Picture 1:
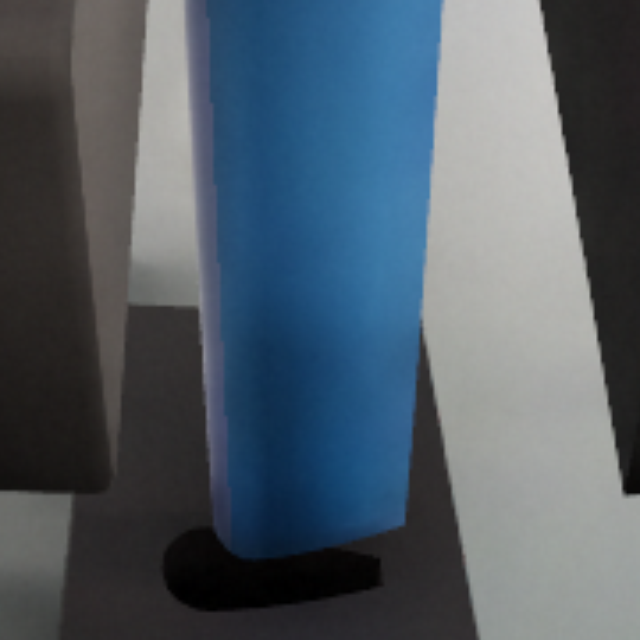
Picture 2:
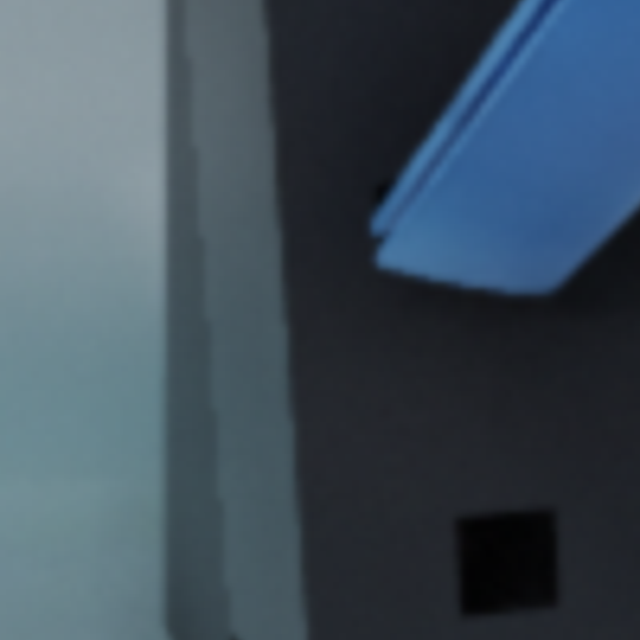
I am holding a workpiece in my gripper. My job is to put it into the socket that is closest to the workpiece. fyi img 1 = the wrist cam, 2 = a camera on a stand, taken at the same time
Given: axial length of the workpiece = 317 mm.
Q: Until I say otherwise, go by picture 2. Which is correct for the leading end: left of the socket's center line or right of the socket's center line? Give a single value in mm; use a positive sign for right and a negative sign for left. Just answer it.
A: -2
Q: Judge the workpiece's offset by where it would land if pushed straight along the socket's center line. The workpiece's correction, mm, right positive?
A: 2 mm
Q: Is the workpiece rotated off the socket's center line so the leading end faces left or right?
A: left
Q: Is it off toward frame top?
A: No
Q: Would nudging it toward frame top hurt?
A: No
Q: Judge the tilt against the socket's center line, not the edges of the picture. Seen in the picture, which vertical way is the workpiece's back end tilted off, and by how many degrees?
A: Up, 22°
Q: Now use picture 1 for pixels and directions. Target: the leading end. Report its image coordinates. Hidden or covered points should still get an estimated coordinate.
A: [308, 512]
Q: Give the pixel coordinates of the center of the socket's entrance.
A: [271, 570]
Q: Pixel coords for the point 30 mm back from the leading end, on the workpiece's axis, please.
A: [310, 257]
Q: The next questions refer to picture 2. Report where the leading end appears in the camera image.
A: [473, 239]
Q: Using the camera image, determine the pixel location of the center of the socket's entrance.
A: [491, 209]
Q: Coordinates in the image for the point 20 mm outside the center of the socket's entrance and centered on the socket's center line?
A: [577, 226]
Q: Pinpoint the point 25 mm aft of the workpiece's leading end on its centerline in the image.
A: [599, 86]
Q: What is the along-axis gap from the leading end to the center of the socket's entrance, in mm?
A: 4 mm
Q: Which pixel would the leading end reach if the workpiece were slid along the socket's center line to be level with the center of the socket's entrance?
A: [458, 234]
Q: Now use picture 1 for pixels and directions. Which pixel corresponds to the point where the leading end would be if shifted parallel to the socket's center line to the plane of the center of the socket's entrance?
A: [304, 557]
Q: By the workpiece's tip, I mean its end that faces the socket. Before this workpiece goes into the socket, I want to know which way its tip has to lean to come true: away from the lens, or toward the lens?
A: Toward the lens
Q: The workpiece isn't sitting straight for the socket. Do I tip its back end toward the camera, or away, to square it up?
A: Away
